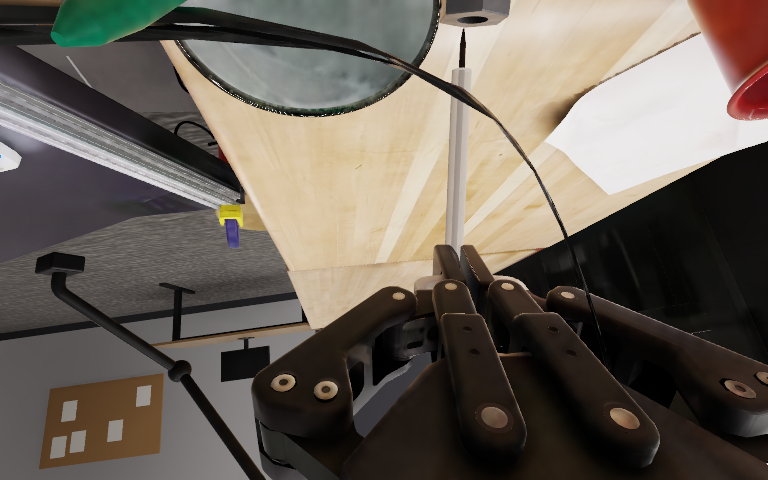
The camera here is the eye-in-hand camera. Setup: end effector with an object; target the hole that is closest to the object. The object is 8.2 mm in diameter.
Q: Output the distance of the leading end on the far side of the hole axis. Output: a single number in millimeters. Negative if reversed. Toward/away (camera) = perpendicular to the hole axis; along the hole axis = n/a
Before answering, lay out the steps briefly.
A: Leading end at (463, 28), hole at (472, 20)
Gap along the axis ≈ 3.4 mm
Pushed straight in, it lands at (464, 19)
Its miss has a component of 1.2 px closer to the camera
Scale that way ≈ 0.6 px/mm
Offset = 1.2 / 0.6 = 2.0 mm
=> -2.0

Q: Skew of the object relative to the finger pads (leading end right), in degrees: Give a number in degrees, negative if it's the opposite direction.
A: 0

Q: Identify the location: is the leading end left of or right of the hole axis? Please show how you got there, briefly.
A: Leading end at (463, 28), hole at (472, 20)
Gap along the axis ≈ 3.4 mm
Pushed straight in, it lands at (464, 19)
Its miss has a component of 8.3 px left
Scale that way ≈ 2.51 px/mm
Offset = 8.3 / 2.51 = 3.3 mm
=> left

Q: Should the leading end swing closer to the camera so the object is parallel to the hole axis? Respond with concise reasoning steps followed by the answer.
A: If it were straight, the object would be seen about 79° from end-on
It's seen about 70° from end-on
Its rear end leans 79 - 70 = 9° closer to the camera, so its leading end points farther from the camera
=> yes
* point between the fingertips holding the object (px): (451, 262)
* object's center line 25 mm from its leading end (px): (460, 93)
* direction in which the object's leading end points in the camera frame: [0.01, -0.98, -0.18]
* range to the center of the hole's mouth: 17.7 cm
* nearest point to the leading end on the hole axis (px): (471, 29)
